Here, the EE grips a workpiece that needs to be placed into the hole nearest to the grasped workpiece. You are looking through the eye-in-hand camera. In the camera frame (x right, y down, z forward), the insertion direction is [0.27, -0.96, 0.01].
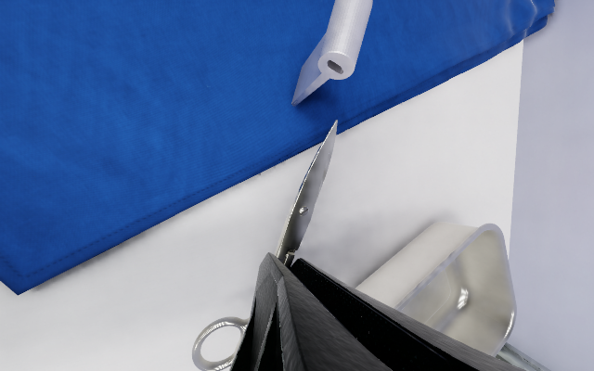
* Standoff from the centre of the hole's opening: 23.7 mm
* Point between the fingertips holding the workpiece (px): (287, 253)
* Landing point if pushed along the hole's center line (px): (350, 73)

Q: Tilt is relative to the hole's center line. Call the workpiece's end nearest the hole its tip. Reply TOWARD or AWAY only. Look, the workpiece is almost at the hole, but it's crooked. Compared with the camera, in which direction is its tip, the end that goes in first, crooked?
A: TOWARD

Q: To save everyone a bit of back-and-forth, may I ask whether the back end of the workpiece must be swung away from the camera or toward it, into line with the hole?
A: Toward

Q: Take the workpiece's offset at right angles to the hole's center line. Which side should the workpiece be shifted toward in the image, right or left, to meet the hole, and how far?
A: Left, 7.5 mm

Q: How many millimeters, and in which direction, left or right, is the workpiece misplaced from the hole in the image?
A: 7.5 mm, right

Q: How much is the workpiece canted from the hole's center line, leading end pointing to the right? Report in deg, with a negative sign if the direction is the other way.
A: 5.3

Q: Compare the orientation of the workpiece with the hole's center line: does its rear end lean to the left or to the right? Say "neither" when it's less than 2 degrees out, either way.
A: Left
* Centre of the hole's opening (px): (335, 67)
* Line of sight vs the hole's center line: 53.8 degrees
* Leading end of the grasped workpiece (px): (336, 120)
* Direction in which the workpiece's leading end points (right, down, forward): [0.35, -0.93, -0.07]

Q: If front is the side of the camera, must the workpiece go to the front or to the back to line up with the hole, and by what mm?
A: To the front, 1.7 mm.

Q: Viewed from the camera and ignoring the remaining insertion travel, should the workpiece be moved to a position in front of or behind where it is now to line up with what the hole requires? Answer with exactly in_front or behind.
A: in_front
